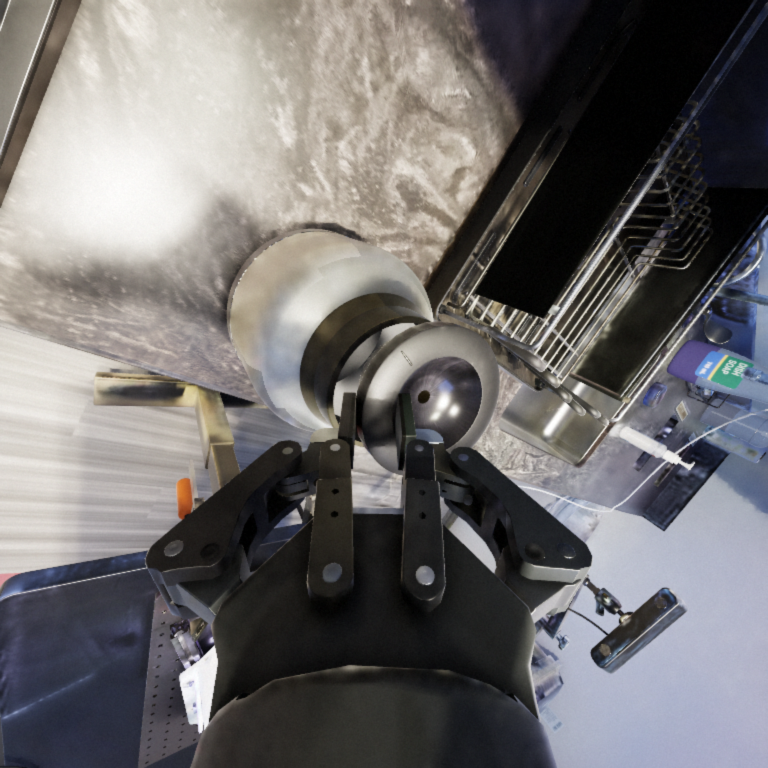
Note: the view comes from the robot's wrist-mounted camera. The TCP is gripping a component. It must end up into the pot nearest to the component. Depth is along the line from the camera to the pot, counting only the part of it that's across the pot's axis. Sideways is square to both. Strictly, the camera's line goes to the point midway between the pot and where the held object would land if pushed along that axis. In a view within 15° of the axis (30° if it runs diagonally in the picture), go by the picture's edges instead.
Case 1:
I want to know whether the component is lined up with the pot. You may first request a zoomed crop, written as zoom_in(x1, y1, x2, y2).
zoom_in(270, 200, 560, 490)
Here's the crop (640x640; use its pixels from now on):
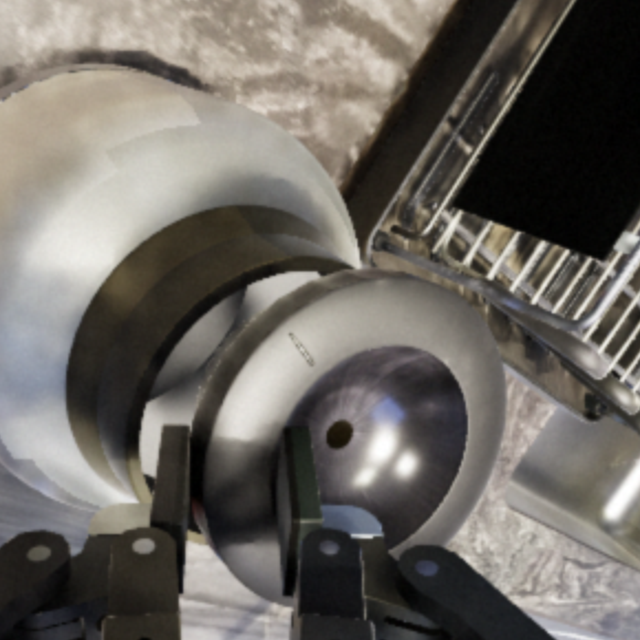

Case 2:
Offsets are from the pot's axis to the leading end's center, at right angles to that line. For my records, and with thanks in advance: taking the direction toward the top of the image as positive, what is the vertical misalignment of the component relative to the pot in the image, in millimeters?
+6 mm

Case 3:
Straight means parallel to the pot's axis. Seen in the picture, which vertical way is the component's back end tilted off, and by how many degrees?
Up, 3°

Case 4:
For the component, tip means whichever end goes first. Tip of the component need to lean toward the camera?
Yes

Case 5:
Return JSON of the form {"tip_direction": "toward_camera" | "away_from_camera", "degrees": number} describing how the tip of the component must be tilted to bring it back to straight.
{"tip_direction": "toward_camera", "degrees": 9}

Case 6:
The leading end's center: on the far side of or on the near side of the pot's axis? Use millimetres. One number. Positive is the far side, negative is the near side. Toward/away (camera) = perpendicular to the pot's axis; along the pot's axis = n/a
-5
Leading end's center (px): x=294, y=403
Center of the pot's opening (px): x=278, y=414
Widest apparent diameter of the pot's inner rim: 299 px
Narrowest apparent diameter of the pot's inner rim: 216 px
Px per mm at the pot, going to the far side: 2.3
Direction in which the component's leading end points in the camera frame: [-0.44, -0.33, 0.84]
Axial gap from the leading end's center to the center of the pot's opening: 8 mm
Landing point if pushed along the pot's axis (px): x=280, y=392
